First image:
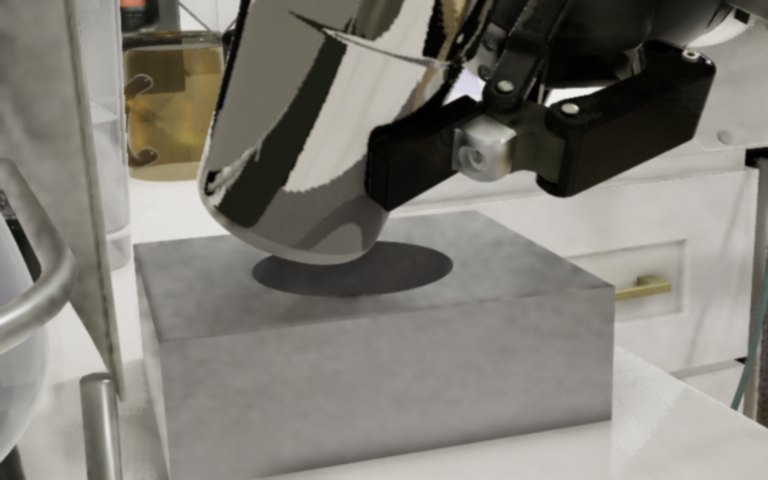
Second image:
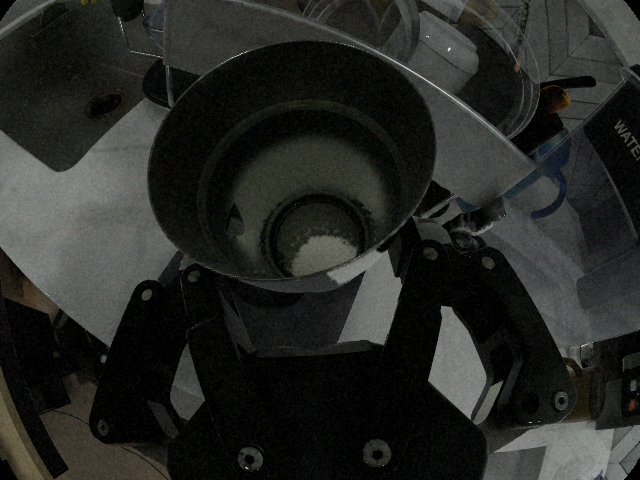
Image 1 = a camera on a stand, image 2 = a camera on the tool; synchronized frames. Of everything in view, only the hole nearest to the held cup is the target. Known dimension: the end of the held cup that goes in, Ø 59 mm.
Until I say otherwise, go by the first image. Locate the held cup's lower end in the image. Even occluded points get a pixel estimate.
(283, 219)

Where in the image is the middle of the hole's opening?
(352, 266)

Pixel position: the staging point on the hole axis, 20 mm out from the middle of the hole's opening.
(350, 200)

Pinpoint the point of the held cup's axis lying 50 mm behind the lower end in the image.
(338, 72)

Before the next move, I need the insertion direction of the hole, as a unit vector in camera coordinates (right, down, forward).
[0.03, 0.97, 0.25]

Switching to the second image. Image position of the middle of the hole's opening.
(270, 255)

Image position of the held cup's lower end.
(317, 241)

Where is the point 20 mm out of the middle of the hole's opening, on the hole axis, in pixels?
(277, 241)

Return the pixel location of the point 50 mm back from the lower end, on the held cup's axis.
(305, 205)

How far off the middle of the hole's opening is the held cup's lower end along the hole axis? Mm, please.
11.8 mm

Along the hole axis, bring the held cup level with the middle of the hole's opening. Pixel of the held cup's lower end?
(310, 249)

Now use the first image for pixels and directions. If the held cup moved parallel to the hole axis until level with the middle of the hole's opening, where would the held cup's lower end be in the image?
(285, 256)

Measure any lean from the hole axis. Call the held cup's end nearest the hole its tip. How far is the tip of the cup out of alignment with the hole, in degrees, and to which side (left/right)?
22 degrees, left

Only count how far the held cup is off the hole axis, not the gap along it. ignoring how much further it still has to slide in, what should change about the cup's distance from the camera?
make it closer

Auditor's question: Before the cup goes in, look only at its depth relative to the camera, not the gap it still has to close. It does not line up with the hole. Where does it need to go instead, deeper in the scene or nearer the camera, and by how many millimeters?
Nearer the camera, 14.6 mm

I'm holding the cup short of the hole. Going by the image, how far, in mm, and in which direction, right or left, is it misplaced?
20.2 mm, left

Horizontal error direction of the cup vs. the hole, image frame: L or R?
L

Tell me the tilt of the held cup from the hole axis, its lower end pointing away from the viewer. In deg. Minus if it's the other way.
14

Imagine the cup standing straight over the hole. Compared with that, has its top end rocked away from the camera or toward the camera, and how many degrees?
Toward the camera, 14 degrees.
